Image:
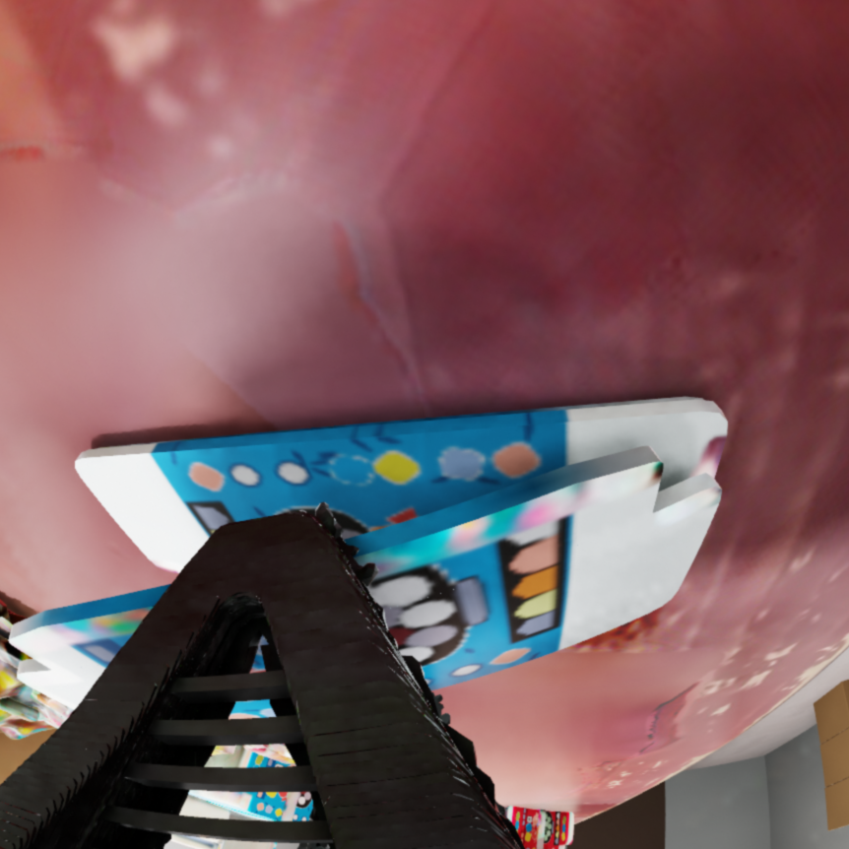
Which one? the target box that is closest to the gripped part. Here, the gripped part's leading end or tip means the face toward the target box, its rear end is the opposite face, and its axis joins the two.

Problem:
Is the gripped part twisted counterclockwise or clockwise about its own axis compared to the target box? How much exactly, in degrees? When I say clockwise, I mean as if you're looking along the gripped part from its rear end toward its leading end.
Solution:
Counterclockwise, 1°
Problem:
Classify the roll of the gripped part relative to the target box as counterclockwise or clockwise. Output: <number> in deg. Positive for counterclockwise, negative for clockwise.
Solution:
1
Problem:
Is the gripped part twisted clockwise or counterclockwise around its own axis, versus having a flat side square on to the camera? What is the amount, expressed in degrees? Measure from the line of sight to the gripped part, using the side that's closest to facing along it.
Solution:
Counterclockwise, 15°
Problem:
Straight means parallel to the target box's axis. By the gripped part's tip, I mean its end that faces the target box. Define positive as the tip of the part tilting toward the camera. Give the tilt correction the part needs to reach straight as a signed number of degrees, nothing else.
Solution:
3
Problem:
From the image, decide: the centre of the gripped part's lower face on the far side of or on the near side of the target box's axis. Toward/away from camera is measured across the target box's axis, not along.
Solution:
Near side
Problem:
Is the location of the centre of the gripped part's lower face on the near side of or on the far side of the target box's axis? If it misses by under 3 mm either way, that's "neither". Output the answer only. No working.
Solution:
Near side
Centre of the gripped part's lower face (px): (340, 645)
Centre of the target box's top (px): (367, 546)
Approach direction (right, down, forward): [0.19, -0.65, 0.73]
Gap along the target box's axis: 25.0 mm
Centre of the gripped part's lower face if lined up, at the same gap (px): (342, 655)
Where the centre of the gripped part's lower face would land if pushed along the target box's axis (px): (367, 532)
